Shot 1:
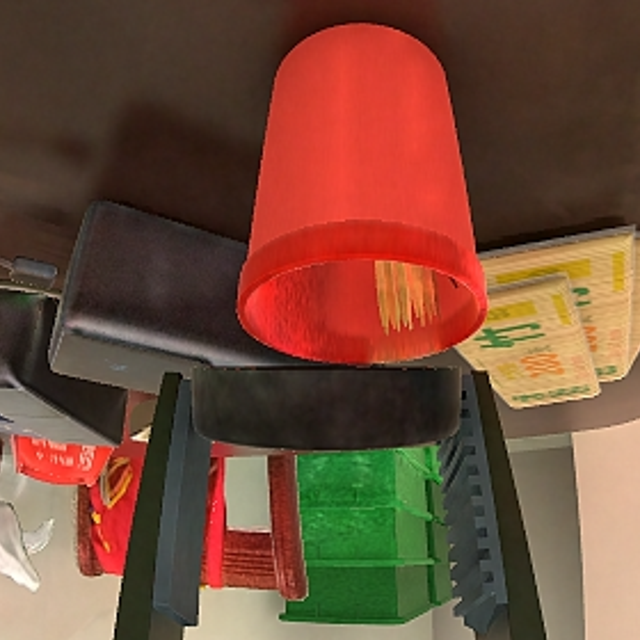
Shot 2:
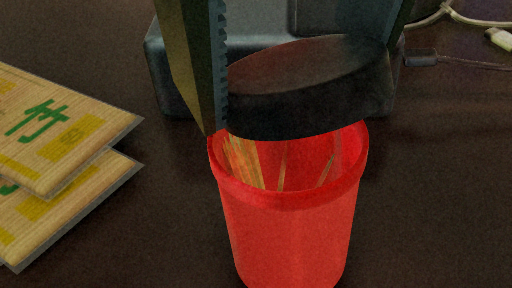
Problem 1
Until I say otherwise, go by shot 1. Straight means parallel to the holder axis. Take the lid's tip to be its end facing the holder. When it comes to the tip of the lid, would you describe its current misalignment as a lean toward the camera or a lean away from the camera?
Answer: Toward

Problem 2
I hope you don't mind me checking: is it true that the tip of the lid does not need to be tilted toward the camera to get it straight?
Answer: Yes

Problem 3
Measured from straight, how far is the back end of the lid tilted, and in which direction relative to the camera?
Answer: 21°, away from the camera

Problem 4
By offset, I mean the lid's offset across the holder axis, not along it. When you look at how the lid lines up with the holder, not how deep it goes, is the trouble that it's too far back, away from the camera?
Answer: Yes

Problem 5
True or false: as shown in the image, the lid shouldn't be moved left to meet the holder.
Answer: True
